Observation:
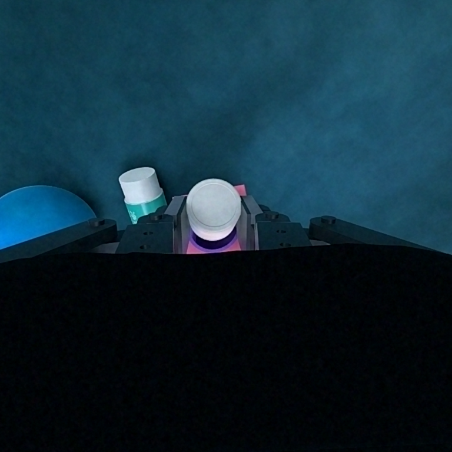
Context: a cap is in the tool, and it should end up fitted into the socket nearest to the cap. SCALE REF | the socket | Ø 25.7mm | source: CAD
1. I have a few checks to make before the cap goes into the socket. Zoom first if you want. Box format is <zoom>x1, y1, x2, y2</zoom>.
<zoom>130, 150, 250, 270</zoom>
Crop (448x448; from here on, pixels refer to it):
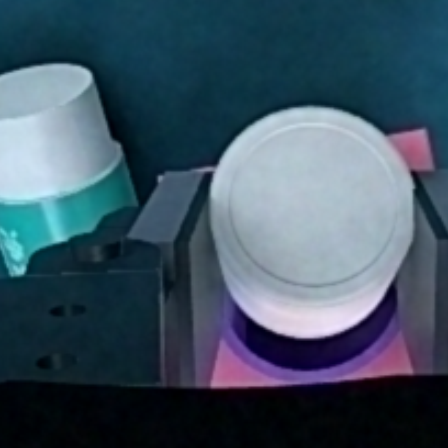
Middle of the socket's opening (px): (311, 287)
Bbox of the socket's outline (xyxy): [224, 210, 399, 370]
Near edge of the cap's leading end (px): (333, 334)
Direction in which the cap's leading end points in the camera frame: [-0.07, 0.19, 0.98]
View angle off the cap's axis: 13°
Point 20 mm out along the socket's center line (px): (288, 222)
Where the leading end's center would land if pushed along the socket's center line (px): (311, 263)
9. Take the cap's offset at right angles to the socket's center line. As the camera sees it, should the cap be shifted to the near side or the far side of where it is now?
the near side
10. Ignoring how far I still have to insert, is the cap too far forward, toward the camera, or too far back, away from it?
It's too far back.
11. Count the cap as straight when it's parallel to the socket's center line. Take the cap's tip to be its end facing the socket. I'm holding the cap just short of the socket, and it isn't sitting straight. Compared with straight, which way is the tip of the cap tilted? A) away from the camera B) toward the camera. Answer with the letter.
A
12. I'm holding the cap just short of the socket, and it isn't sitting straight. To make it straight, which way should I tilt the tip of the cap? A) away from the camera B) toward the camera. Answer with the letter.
B
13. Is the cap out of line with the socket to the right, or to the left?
right
